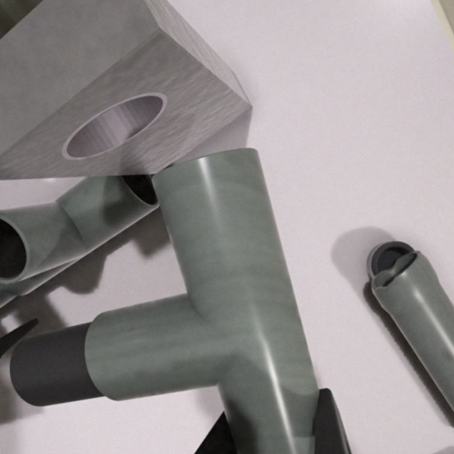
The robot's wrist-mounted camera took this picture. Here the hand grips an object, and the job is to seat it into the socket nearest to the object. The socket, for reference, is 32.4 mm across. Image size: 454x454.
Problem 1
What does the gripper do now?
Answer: Swing the object's tail end 15° right, pivoting on its leading end. Shift the object 16.8 mm left and 10.7 mm to the far side. Then slide it straight in.
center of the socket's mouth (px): (116, 128)
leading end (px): (204, 164)
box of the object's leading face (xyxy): [150, 147, 257, 180]
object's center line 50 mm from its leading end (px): (250, 326)
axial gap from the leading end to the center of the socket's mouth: 23.4 mm
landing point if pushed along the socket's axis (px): (159, 87)
